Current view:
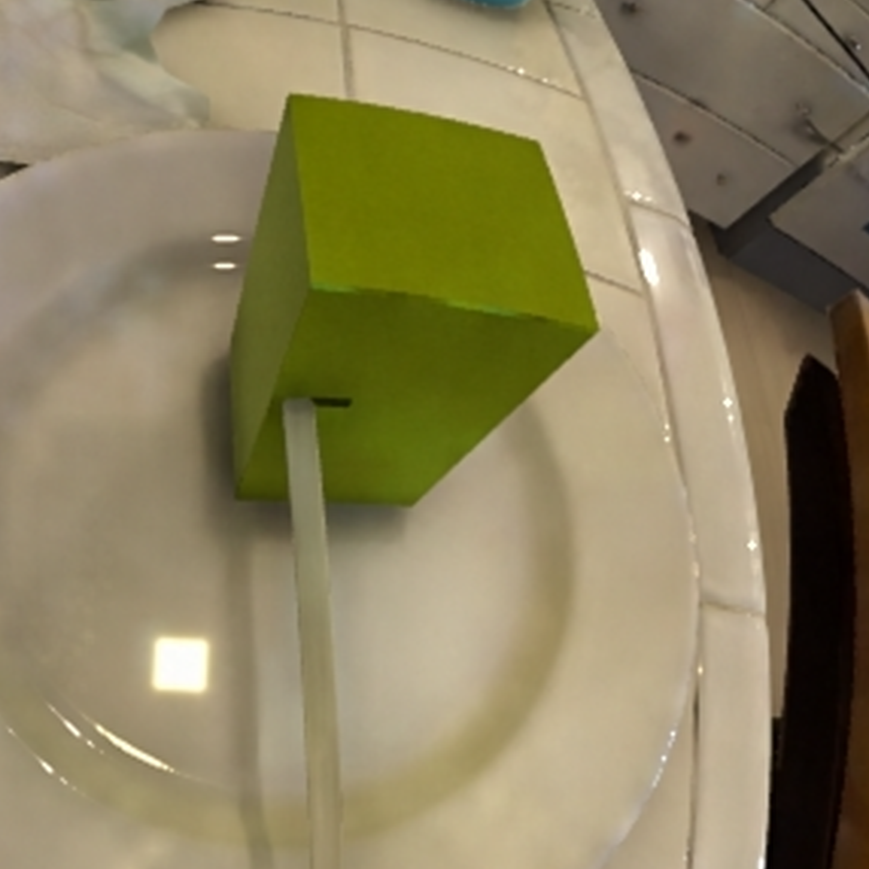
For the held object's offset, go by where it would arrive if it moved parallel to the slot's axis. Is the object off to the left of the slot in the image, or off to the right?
It's off to the left.
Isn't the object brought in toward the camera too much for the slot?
Yes
